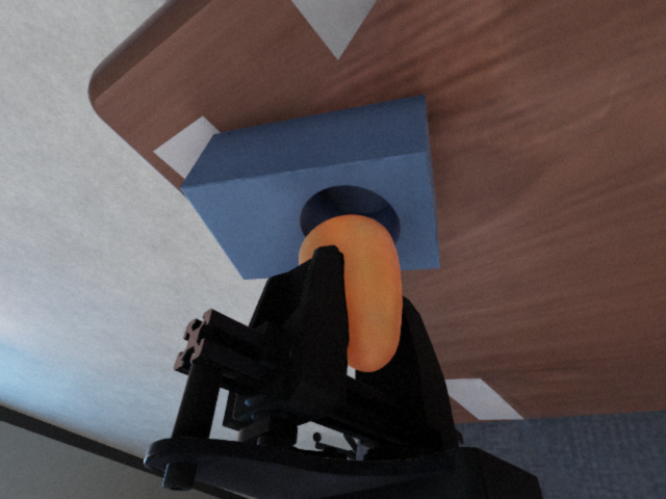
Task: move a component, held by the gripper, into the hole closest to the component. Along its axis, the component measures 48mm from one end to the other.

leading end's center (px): [346, 253]
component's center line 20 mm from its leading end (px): [355, 293]
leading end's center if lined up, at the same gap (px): [346, 244]
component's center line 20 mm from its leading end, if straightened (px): [339, 298]
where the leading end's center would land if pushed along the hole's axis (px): [349, 235]

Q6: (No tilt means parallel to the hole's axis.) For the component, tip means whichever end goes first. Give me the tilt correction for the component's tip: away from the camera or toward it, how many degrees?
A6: Toward the camera, 8°

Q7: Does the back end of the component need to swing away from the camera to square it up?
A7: Yes

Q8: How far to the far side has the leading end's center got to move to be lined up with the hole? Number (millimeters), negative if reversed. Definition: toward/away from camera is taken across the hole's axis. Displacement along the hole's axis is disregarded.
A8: -4.8

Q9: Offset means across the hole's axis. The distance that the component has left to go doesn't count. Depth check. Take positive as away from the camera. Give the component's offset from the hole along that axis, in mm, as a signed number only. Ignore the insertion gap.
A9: +4.8

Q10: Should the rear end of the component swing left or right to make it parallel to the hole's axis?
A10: left

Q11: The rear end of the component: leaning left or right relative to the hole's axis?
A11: right
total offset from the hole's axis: 4.8 mm
